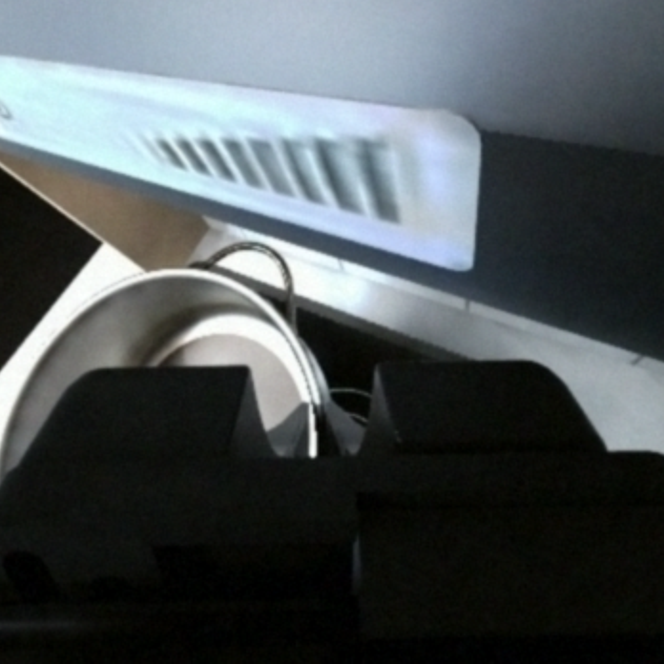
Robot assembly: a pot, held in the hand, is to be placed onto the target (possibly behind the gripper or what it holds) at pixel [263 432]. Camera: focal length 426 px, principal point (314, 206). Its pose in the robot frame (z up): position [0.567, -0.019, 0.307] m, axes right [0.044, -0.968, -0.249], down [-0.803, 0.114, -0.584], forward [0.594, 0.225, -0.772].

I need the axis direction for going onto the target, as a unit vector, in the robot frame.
[0.00, 0.00, -1.00]

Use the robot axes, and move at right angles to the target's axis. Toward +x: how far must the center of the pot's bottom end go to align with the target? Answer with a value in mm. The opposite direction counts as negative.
17.1

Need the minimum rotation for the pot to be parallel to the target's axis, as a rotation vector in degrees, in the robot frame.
[-2, 13, 0]

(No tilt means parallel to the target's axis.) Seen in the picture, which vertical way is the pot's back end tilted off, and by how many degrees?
Down, 12°

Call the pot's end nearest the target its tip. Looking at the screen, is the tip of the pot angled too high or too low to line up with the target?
Too high

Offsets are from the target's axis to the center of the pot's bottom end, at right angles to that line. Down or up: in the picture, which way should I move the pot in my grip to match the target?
up

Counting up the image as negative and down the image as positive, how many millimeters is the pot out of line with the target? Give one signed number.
+9.7 mm

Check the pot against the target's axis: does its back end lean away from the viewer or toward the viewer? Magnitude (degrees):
7° toward

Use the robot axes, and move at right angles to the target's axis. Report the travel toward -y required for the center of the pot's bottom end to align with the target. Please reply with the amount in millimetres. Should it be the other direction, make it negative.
-18.8

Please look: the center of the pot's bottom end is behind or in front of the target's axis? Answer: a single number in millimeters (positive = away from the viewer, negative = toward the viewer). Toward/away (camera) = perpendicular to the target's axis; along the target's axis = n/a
-23.5

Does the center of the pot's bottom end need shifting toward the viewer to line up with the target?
No

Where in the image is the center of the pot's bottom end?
(213, 432)

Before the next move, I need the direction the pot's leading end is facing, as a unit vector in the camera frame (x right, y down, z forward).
[0.21, 0.39, 0.90]

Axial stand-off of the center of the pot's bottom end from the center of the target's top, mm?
Hard to tell from this far: roughly 106 to 139 mm. A closer look would help.

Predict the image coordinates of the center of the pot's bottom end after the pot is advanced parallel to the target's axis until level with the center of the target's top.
(288, 462)
